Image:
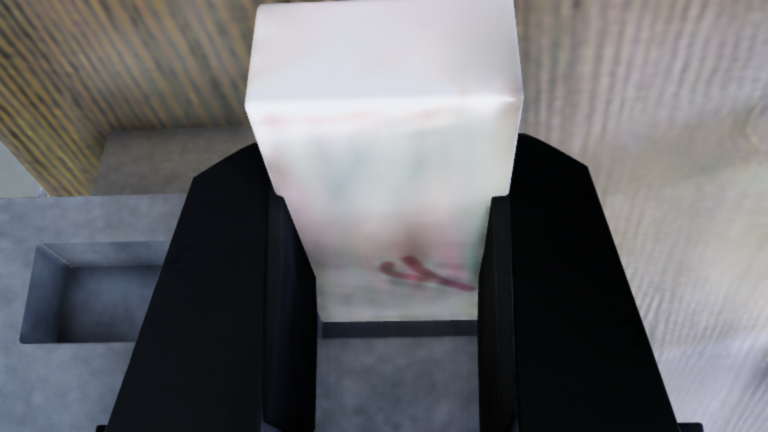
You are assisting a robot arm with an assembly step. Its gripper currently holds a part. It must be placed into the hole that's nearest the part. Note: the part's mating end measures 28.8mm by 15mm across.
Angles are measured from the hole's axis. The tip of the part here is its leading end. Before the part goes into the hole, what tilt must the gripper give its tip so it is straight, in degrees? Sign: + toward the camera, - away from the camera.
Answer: -7°
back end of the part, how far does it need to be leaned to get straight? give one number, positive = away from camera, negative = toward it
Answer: -7°
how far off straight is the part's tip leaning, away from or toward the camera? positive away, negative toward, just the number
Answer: -7°
